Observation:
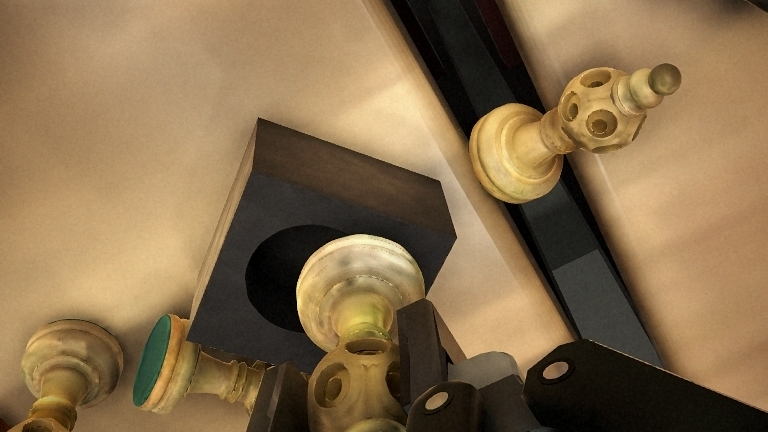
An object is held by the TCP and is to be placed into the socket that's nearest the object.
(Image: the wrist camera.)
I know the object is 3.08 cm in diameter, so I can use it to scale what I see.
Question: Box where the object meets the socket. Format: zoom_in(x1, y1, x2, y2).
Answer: zoom_in(220, 32, 620, 432)
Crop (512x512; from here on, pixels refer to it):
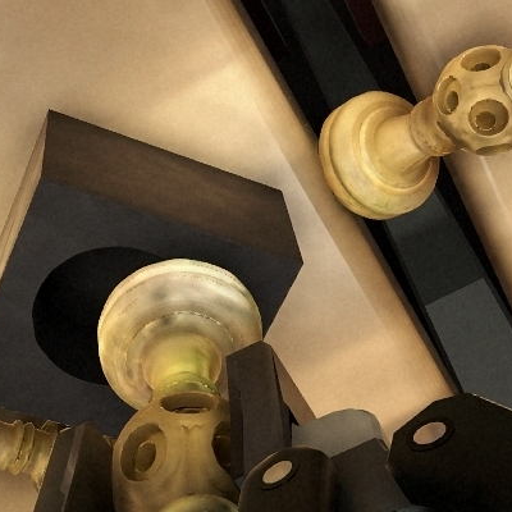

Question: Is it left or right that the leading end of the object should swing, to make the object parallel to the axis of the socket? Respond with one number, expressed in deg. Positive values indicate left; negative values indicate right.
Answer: 1

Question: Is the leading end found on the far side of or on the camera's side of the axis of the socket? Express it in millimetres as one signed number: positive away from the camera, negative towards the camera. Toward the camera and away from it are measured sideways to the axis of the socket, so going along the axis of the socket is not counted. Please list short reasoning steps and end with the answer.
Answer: Leading end at [180, 329], socket at [116, 318]
Gap along the axis ≈ 12.2 mm
Pushed straight in, it lands at [176, 294]
Its miss has a component of 19.9 px towards the camera
Scale that way ≈ 4.21 px/mm
Offset = 19.9 / 4.21 = 4.7 mm
So: -4.7

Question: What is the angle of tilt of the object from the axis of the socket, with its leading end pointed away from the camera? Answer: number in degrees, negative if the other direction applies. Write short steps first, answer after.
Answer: If it were straight, the object would be seen about 34° from end-on
It's seen about 30° from end-on
Its back end leans 34 - 30 = 4° towards the camera, so its leading end points away from the camera
So: 4
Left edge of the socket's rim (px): [31, 323]
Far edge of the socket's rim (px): [120, 385]
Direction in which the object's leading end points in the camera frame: [-0.06, -0.42, 0.91]
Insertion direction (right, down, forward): [-0.08, -0.49, 0.87]
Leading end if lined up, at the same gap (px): [116, 354]
